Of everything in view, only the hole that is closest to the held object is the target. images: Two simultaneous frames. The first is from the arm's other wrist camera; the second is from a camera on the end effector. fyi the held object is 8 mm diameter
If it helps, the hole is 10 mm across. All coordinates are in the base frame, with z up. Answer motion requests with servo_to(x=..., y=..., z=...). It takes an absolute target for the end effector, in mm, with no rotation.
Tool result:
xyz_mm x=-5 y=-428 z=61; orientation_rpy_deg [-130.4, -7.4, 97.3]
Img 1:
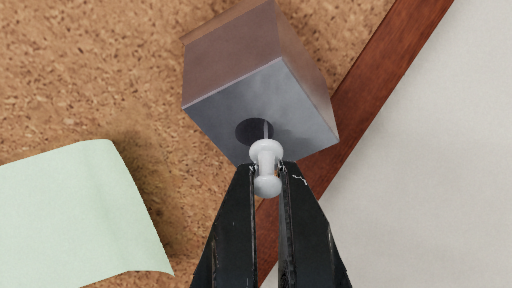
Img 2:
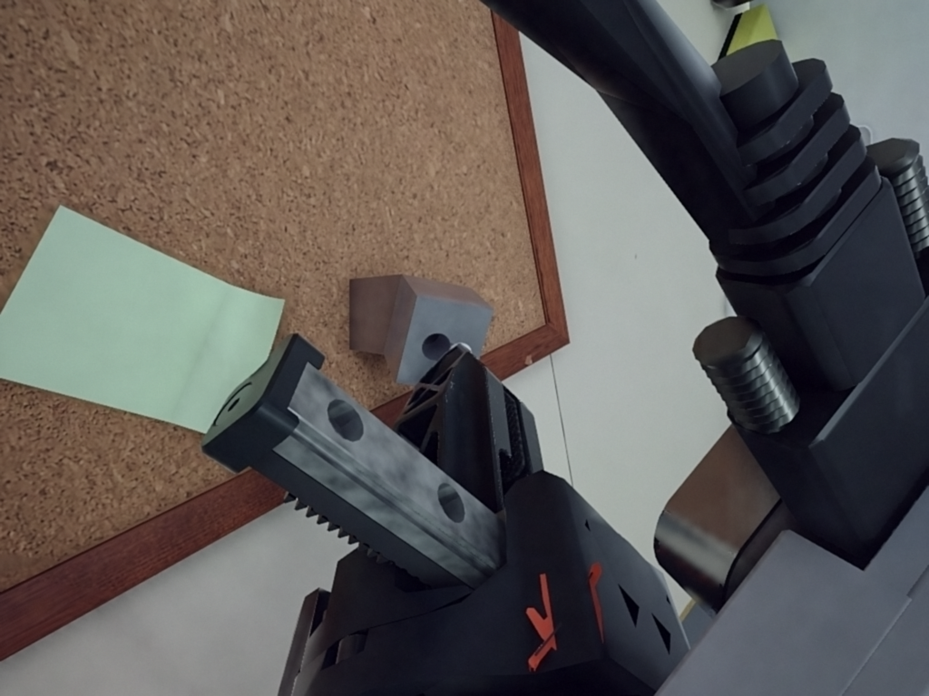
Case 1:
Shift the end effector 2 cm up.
servo_to(x=-5, y=-428, z=81)
